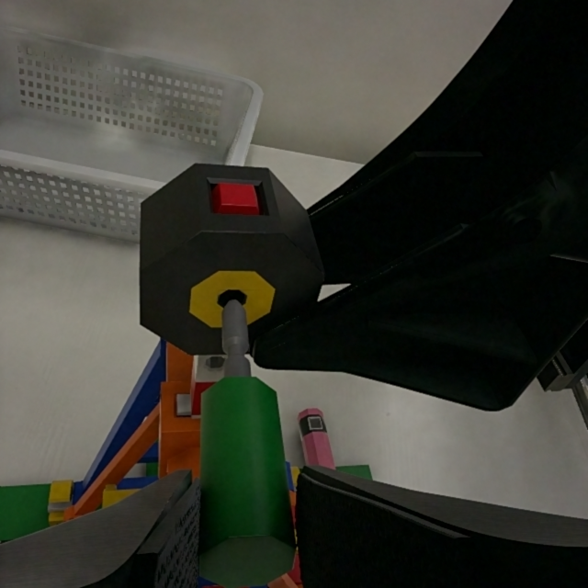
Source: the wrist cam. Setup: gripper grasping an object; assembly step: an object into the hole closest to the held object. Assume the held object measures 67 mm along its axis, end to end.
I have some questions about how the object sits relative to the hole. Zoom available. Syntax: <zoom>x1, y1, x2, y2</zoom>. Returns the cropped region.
<zoom>120, 220, 350, 450</zoom>
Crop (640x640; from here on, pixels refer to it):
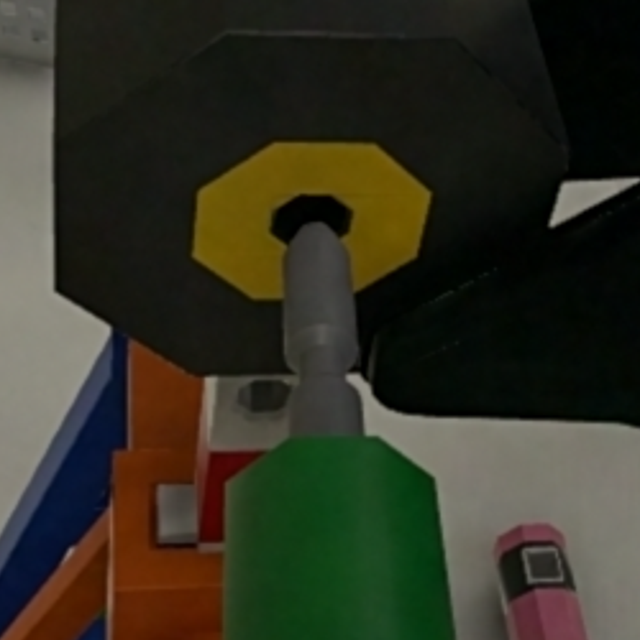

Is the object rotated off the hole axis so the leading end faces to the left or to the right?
right

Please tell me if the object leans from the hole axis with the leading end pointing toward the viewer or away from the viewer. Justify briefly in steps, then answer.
Leading end at (314, 233)
30 mm back along its center line: (328, 474)
If it were straight, that would be at (355, 519)
The difference has a component of 41.2 px toward the viewer
At about 7.1 px/mm, that's 41.2 / 7.1 = 5.8 mm
Its back end leans asin(5.8 / 30) = 11° that way, so its leading end points away from the viewer
Answer: away

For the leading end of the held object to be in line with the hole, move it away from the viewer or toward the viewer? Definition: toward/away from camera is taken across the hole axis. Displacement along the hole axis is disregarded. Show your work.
Leading end at (314, 233), hole at (311, 224)
Gap along the axis ≈ 7.2 mm
Pushed straight in, it lands at (306, 176)
Its miss has a component of 47.5 px toward the viewer
Scale that way ≈ 7.19 px/mm
Offset = 47.5 / 7.19 = 6.6 mm
Answer: away

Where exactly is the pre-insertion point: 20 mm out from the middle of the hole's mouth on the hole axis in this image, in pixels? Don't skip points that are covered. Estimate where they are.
(335, 390)

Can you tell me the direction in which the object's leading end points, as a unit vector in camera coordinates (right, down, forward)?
[-0.12, -0.59, 0.80]

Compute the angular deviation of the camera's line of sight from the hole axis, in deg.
48
